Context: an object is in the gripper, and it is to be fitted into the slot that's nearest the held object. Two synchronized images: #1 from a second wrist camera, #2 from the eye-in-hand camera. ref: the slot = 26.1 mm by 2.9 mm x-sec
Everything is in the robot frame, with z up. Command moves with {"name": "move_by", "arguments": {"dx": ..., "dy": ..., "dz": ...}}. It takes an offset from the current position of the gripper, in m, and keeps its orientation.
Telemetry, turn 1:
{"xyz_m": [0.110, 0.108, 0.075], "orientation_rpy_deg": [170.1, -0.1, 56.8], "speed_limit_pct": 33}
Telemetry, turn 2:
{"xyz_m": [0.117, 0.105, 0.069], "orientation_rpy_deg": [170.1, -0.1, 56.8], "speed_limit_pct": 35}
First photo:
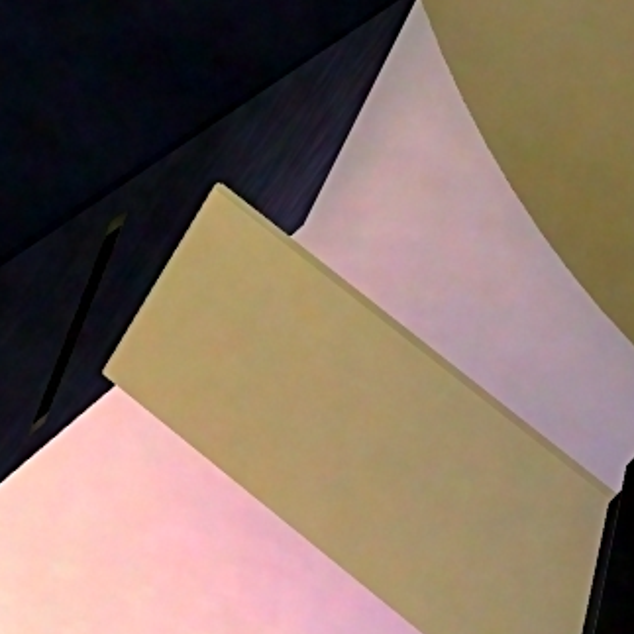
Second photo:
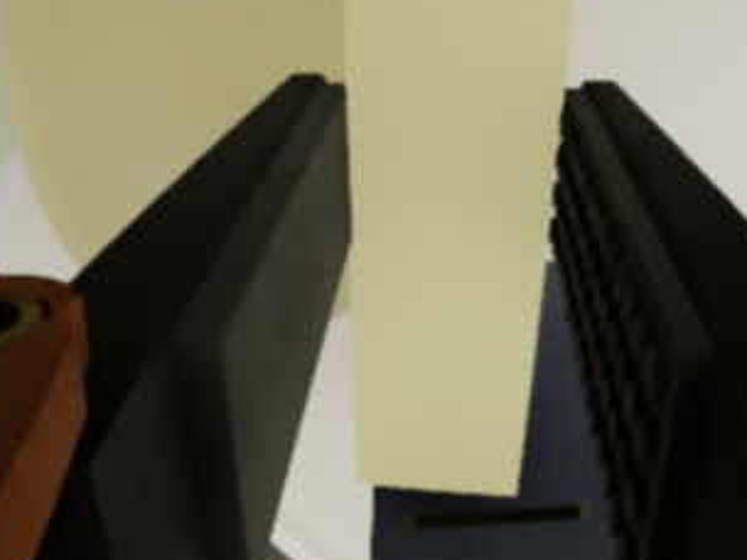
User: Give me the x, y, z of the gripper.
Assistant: [0.117, 0.105, 0.069]
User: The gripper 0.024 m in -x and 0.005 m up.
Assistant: {"name": "move_by", "arguments": {"dx": -0.024, "dy": 0.000, "dz": 0.005}}
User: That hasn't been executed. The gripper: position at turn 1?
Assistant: [0.110, 0.108, 0.075]
